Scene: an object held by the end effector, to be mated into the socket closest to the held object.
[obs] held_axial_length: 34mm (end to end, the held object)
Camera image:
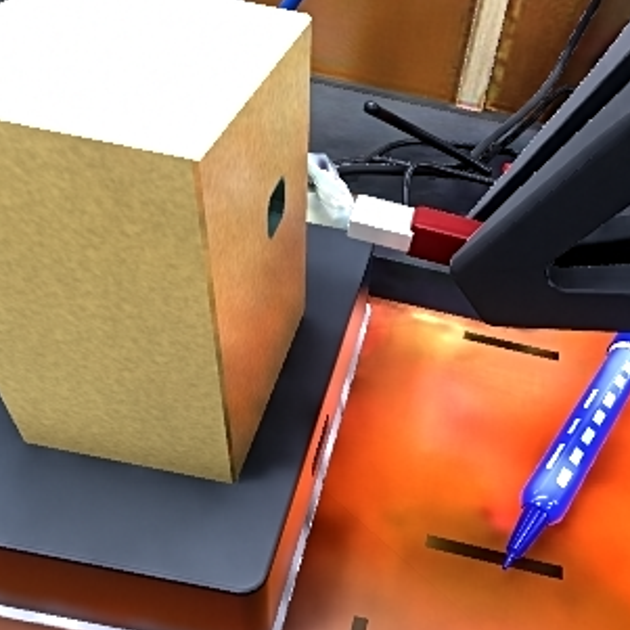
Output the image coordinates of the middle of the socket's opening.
[276, 207]
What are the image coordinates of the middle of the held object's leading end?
[352, 214]
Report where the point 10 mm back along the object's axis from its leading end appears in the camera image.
[411, 230]
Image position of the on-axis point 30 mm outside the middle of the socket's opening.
[457, 244]
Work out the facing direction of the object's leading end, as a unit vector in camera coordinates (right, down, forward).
[-0.97, -0.24, -0.05]
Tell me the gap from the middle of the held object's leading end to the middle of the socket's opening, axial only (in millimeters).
12.1
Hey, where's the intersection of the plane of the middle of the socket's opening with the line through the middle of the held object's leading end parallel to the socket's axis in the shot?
[281, 200]
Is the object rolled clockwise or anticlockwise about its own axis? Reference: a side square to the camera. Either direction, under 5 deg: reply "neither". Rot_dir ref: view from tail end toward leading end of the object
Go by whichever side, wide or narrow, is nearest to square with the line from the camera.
Anticlockwise
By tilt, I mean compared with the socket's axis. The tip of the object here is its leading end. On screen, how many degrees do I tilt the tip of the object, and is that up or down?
3°, down
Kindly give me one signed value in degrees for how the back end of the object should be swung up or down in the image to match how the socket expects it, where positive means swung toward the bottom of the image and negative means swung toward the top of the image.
-3°
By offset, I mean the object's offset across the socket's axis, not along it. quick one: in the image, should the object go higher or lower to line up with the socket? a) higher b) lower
b
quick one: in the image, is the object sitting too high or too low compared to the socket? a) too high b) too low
a
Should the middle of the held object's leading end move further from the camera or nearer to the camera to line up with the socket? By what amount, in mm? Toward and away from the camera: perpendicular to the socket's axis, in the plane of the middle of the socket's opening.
2.0 mm nearer
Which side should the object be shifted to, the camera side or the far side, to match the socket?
The camera side, 2.0 mm.
